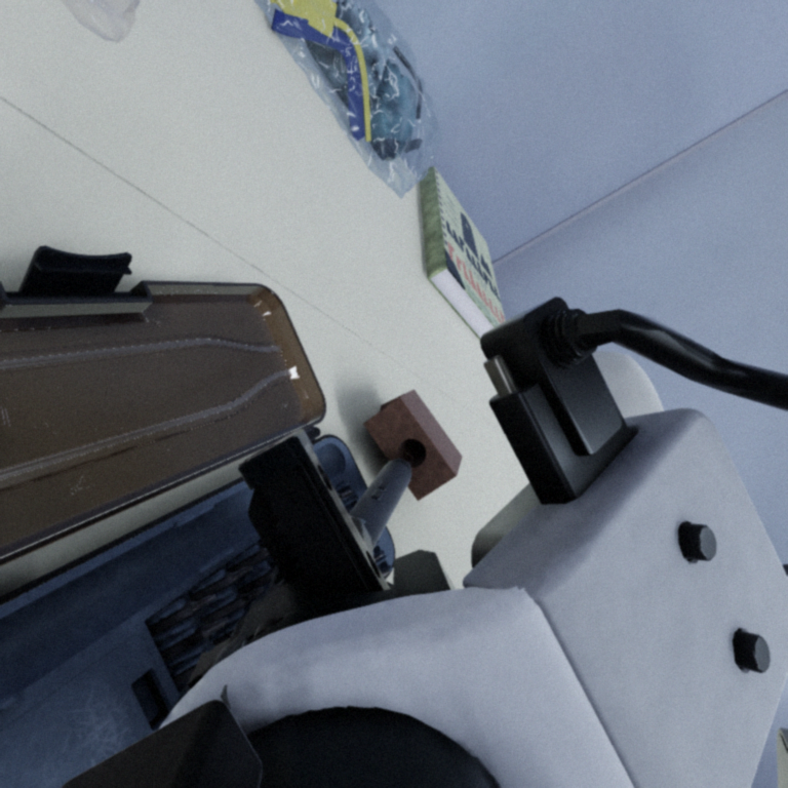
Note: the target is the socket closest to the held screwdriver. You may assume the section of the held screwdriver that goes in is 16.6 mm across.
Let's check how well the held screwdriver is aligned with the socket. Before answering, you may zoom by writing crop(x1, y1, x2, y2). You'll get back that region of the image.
crop(360, 400, 470, 510)
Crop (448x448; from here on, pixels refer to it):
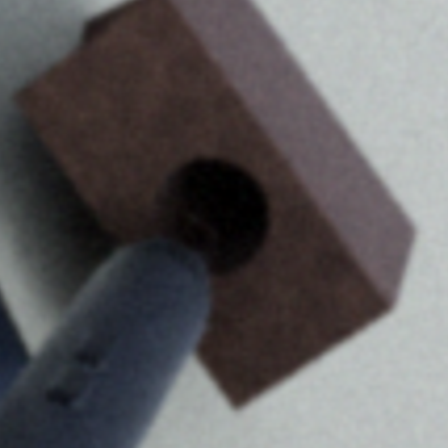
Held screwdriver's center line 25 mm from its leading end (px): (146, 306)
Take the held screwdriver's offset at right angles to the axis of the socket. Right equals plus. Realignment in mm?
3 mm
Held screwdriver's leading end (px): (187, 241)
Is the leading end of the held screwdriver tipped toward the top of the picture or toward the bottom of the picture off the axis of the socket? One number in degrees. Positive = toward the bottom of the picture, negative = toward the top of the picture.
-6
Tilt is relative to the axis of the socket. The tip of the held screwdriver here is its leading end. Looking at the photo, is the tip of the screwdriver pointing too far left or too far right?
It's pointing too far right.
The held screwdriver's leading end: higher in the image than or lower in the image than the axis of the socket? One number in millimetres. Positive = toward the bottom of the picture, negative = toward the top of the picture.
3
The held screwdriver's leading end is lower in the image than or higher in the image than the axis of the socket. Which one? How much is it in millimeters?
3 mm lower
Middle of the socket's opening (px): (209, 217)
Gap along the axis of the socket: 2 mm
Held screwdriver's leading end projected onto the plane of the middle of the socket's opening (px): (190, 238)
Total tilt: 6°
